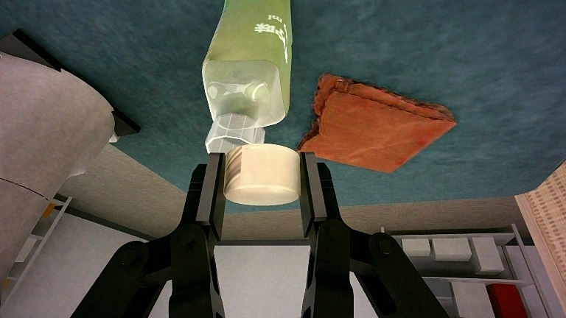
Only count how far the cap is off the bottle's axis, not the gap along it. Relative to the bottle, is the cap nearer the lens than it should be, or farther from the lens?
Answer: Nearer
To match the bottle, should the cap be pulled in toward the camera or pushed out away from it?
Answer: Pushed out
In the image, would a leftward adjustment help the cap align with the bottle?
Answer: Yes
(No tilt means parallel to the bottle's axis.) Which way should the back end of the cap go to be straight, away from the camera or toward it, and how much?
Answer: Toward the camera, 7.6 degrees.
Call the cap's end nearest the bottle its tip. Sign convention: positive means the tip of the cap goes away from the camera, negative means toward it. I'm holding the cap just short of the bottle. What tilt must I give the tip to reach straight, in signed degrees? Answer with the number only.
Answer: 7.6
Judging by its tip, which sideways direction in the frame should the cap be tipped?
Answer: Right
